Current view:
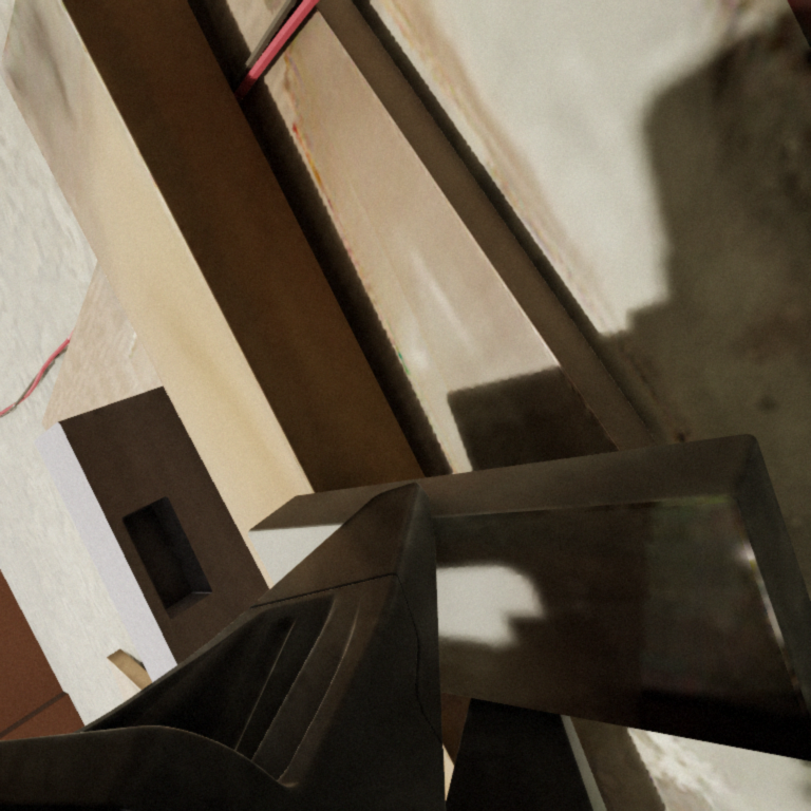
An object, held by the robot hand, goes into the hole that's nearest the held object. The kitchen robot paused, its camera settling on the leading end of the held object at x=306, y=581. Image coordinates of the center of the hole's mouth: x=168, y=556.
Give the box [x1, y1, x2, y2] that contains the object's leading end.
[244, 494, 361, 670]

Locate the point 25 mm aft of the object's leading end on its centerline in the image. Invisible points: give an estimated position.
x=371, y=582

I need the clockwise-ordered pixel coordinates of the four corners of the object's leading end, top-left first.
x=244, y=531, x=295, y=494, x=361, y=624, x=318, y=670

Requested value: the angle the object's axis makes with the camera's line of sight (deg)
36.8

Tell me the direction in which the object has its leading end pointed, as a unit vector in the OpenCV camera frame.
[-0.72, 0.18, 0.67]

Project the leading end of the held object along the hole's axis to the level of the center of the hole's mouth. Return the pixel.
x=165, y=582

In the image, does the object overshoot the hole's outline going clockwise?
No.

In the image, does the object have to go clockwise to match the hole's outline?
Yes.

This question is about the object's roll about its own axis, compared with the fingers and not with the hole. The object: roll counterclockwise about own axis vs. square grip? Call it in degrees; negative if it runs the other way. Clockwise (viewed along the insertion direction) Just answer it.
-15.8

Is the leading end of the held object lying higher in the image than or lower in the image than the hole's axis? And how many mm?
9.7 mm lower

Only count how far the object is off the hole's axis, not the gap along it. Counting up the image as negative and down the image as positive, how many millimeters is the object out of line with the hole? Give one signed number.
+9.7 mm

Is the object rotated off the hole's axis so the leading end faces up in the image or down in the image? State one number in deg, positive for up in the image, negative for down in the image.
1.5

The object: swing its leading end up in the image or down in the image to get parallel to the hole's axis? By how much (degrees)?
1.5 degrees down

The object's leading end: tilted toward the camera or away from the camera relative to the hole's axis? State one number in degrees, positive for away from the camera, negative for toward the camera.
-3.7

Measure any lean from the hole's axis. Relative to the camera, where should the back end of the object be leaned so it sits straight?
Toward the camera
